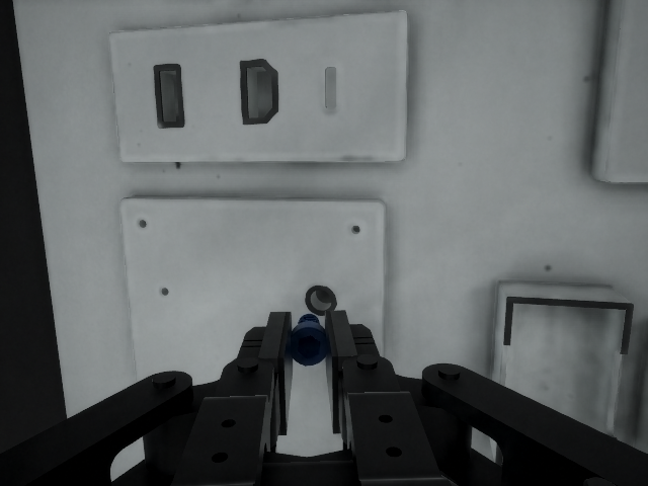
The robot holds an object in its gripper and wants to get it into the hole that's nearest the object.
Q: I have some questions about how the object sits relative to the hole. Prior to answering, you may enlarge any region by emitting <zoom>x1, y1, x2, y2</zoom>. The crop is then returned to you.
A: <zoom>240, 250, 350, 360</zoom>
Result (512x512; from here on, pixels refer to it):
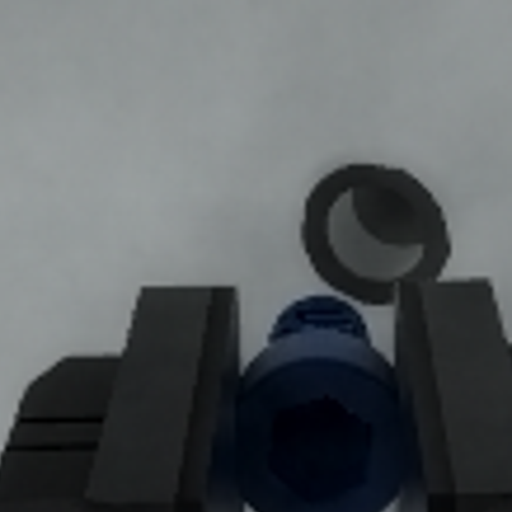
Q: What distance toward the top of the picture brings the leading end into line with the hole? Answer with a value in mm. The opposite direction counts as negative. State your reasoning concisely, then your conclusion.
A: Leading end at [319, 342], hole at [374, 234]
Gap along the axis ≈ 11.4 mm
Pushed straight in, it lands at [352, 295]
Its miss has a component of 62.1 px toward the bottom of the picture
Scale that way ≈ 11.09 px/mm
Offset = 62.1 / 11.09 = 5.6 mm
=> 5.6
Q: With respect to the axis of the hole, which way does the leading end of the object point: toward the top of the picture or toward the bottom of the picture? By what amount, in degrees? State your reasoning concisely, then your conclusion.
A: Leading end at [319, 342]
20 mm back along its center line: [318, 413]
If it were straight, that would be at [251, 441]
The difference has a component of 29.4 px toward the top of the picture
At about 12.95 px/mm, that's 29.4 / 12.95 = 2.3 mm
Its back end leans asin(2.3 / 20) = 7° that way, so its leading end points toward the bottom of the picture
=> 7° down
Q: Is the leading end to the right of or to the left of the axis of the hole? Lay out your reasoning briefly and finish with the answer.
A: Leading end at [319, 342], hole at [374, 234]
Gap along the axis ≈ 11.4 mm
Pushed straight in, it lands at [352, 295]
Its miss has a component of 21.9 px to the left
Scale that way ≈ 11.36 px/mm
Offset = 21.9 / 11.36 = 1.9 mm
=> left
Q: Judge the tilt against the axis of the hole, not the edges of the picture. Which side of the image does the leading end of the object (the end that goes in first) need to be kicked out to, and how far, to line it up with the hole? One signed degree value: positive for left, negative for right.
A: -14°
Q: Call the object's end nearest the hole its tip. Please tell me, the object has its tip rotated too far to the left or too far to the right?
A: Too far to the left.
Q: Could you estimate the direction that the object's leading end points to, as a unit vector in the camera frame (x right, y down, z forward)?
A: [-0.03, -0.09, 1.00]
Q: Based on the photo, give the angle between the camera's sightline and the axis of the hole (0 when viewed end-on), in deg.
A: 23
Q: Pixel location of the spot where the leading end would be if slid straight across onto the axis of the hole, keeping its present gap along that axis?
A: [342, 278]
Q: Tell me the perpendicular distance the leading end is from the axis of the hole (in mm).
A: 5.9
